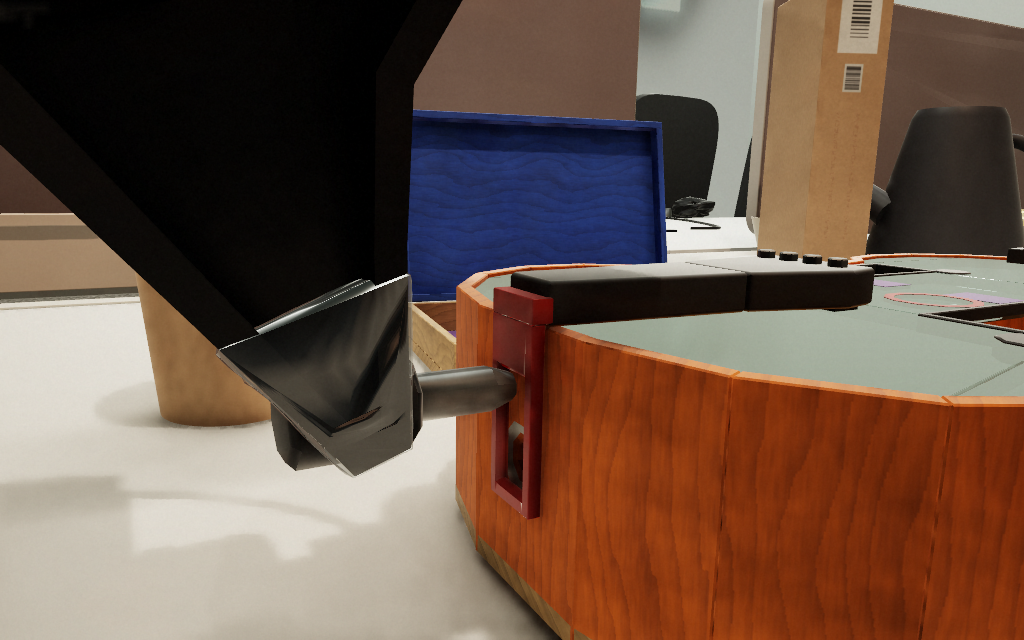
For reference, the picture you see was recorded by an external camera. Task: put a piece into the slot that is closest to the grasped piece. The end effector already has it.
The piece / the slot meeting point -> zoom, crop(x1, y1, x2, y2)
crop(290, 160, 710, 580)
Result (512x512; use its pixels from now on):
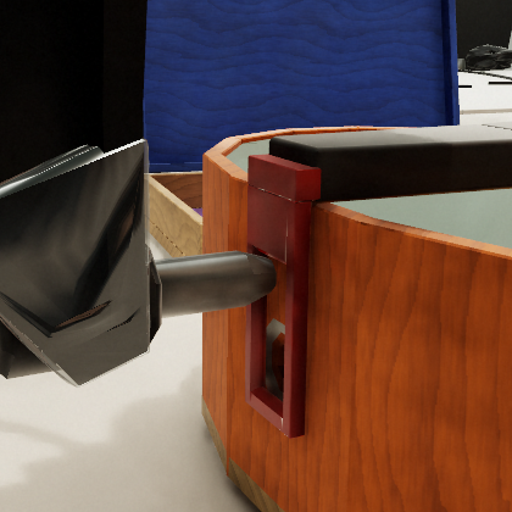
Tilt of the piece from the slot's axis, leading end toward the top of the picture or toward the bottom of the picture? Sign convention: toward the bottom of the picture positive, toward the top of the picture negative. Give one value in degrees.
1
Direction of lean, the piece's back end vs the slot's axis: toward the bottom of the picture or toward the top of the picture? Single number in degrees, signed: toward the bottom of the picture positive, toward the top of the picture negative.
-1
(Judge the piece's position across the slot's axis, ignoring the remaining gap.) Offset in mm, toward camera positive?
7.1 mm
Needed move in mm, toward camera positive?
-7.1 mm
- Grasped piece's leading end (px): (269, 274)
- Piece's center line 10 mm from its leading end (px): (211, 282)
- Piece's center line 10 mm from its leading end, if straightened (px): (211, 282)
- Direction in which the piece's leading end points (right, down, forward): [0.87, -0.07, 0.49]
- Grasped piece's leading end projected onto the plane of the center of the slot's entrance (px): (279, 273)
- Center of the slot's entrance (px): (267, 329)
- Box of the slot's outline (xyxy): [252, 249, 284, 411]
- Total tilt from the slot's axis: 1 degree
